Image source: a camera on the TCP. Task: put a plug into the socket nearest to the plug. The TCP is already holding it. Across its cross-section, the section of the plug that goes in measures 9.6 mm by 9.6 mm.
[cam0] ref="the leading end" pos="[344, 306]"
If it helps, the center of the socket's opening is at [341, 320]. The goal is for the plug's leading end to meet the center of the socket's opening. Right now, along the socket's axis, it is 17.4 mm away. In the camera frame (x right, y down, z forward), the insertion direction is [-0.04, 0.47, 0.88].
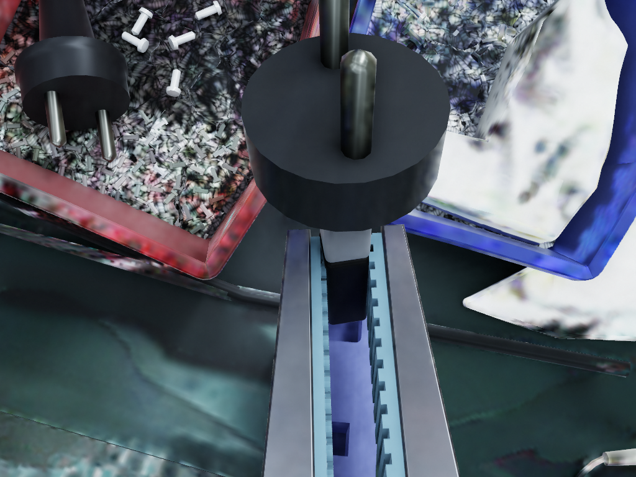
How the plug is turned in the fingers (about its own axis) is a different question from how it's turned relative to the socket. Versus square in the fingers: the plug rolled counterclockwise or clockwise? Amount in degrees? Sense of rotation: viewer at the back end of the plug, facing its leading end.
7 degrees counterclockwise

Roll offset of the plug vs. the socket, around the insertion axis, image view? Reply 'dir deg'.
ccw 13

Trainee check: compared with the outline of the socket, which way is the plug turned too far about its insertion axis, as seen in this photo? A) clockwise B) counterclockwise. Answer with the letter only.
B

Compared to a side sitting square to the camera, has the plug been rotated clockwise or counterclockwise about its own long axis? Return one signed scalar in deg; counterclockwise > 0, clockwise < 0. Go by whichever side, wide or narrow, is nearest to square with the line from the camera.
+10

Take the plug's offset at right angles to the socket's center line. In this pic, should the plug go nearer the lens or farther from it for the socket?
Farther

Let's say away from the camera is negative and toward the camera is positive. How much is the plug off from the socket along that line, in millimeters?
+3.0 mm

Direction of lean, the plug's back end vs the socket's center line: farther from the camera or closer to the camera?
farther

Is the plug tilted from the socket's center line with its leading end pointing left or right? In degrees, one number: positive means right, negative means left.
+5
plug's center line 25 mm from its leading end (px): [344, 251]
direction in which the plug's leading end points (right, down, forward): [0.03, 0.55, 0.83]
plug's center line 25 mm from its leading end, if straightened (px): [353, 260]
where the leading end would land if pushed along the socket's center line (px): [339, 331]
